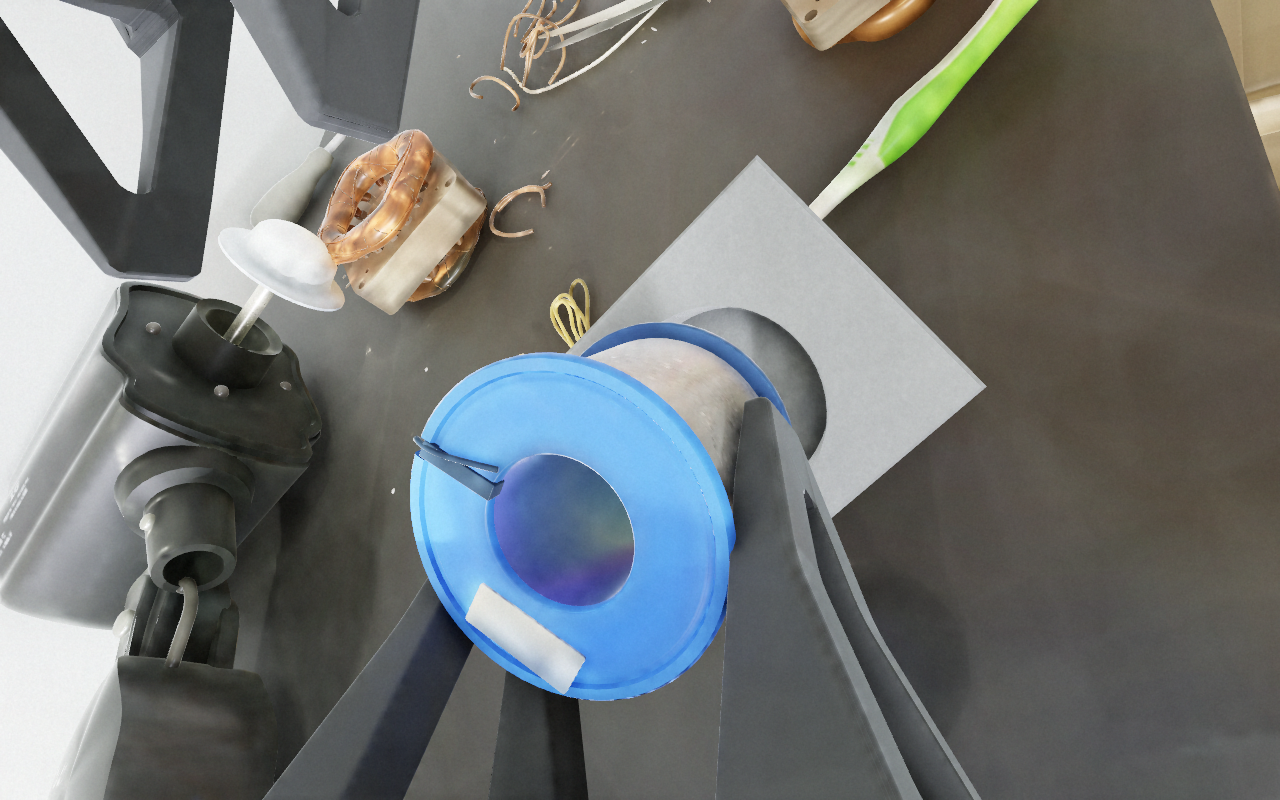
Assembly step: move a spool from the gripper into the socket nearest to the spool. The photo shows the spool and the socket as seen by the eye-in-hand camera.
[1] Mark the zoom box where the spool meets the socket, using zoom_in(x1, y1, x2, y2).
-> zoom_in(450, 250, 930, 730)
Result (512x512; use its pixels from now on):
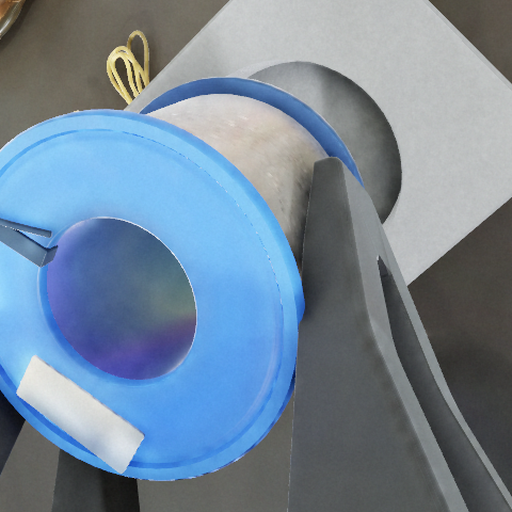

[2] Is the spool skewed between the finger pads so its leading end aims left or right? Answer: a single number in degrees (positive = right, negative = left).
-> 1.3

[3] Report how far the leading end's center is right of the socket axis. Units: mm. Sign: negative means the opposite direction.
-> -2.8

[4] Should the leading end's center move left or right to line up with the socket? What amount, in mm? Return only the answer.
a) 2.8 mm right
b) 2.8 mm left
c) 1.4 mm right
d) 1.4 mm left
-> a

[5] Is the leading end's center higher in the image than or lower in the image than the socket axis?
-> Lower

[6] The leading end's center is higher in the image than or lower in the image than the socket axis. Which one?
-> Lower

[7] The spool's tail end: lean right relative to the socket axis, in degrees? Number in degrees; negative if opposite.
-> -8.8

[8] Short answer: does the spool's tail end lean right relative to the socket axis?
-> No

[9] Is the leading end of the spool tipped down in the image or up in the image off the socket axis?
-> Up
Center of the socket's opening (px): (283, 174)
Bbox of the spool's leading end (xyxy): [112, 76, 370, 342]
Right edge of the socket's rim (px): (402, 178)
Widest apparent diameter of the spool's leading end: 277 px
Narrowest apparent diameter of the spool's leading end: 246 px
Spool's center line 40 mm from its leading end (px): (118, 300)
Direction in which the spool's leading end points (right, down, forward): [0.39, -0.22, 0.89]
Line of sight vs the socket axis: 11.3°
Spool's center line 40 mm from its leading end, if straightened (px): (162, 265)
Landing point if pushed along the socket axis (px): (271, 184)
